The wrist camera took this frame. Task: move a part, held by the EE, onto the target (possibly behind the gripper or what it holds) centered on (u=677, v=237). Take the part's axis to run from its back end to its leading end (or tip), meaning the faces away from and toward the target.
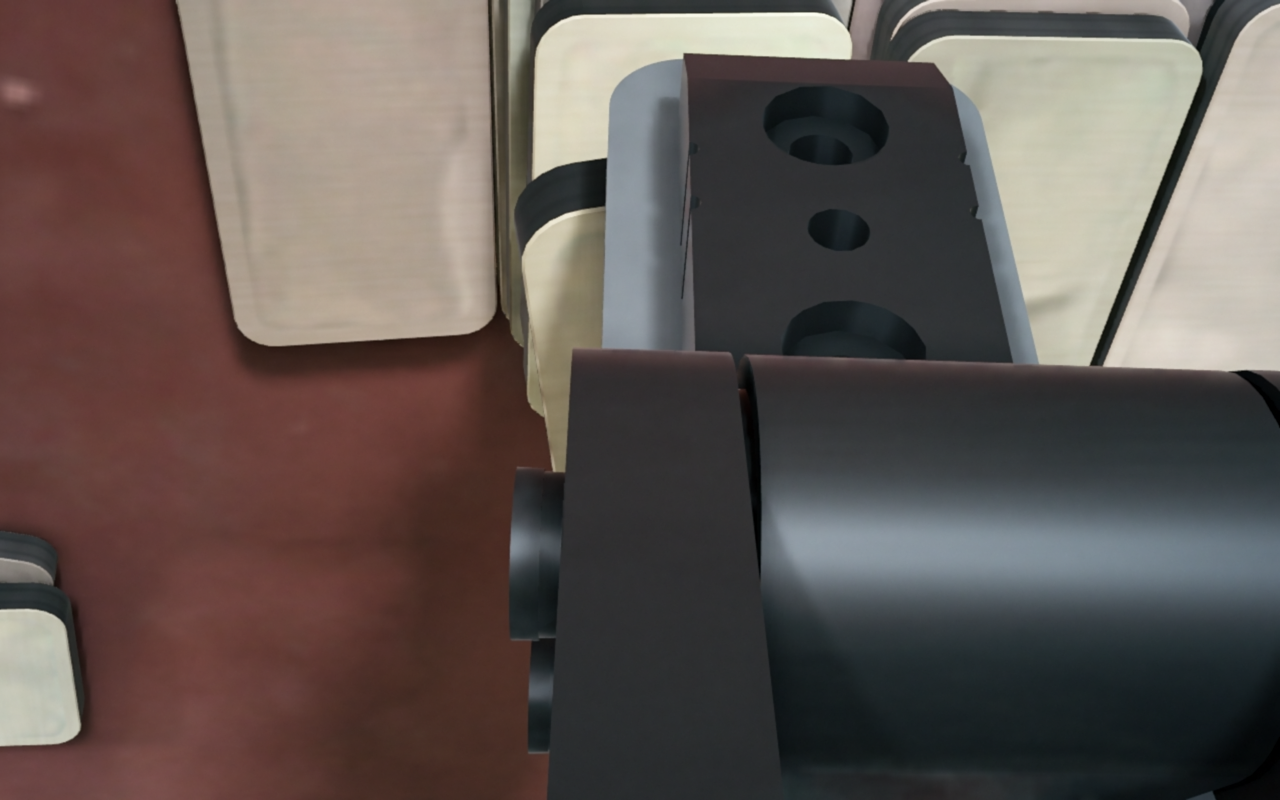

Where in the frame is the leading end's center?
[731, 383]

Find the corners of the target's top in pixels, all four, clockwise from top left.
[533, 14], [862, 11], [790, 412], [524, 425]

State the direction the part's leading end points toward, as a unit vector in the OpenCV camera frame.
[-0.16, -0.74, 0.65]

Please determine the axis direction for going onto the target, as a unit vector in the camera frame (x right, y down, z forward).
[-0.14, -0.67, 0.73]

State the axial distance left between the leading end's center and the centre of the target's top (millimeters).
34.4

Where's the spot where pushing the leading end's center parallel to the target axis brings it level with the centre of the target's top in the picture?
[660, 135]

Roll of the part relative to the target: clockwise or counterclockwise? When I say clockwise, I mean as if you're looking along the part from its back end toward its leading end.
counterclockwise

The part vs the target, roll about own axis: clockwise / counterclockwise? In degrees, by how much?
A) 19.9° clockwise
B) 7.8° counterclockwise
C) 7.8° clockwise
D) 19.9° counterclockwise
B

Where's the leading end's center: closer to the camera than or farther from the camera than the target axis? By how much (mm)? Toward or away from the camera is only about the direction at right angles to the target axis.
11.9 mm closer

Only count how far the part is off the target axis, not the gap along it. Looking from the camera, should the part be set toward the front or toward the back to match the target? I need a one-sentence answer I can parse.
It should be set toward the back.

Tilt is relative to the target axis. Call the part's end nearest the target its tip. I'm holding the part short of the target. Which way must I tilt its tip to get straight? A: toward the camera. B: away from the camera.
B

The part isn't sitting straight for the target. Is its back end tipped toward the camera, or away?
Away
